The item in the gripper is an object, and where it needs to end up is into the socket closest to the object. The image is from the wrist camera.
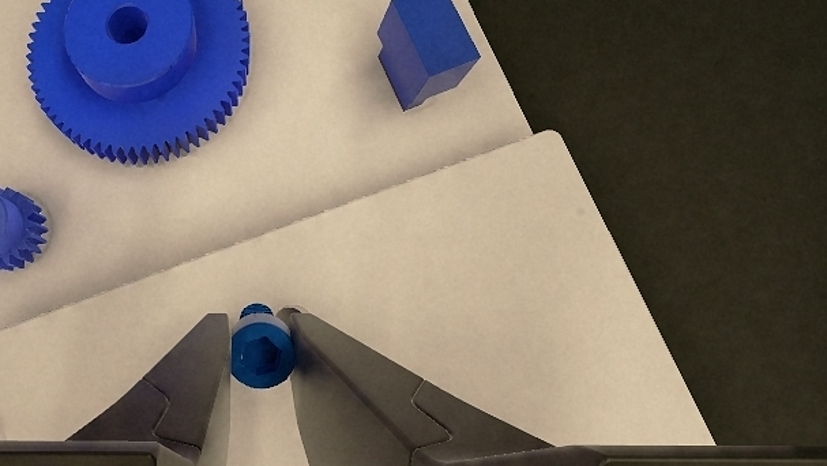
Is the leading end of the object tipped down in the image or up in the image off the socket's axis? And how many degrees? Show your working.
Leading end at x=256, y=319
20 mm back along its center line: x=260, y=344
If it were straight, that would be at x=258, y=318
The difference has a component of 26.2 px down in the image
At about 5.14 px/mm, that's 26.2 / 5.14 = 5.1 mm
Its rear end leans asin(5.1 / 20) = 15° that way, so its leading end points up in the image
Answer: Up, 15°

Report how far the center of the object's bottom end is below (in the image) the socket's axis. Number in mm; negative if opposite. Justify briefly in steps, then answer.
Leading end at x=256, y=319, socket at x=293, y=324
Gap along the axis ≈ 4.5 mm
Pushed straight in, it lands at x=256, y=320
Its miss has a component of 4.2 px up in the image
Scale that way ≈ 4.21 px/mm
Offset = 4.2 / 4.21 = 1.0 mm
Answer: -1.0

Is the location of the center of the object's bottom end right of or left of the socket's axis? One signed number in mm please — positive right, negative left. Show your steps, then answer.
Leading end at x=256, y=319, socket at x=293, y=324
Gap along the axis ≈ 4.5 mm
Pushed straight in, it lands at x=256, y=320
Its miss has a component of 36.2 px left
Scale that way ≈ 4.22 px/mm
Offset = 36.2 / 4.22 = 8.6 mm
Answer: -8.6
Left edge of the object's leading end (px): x=239, y=320
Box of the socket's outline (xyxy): [273, 304, 312, 343]
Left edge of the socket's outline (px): x=273, y=324
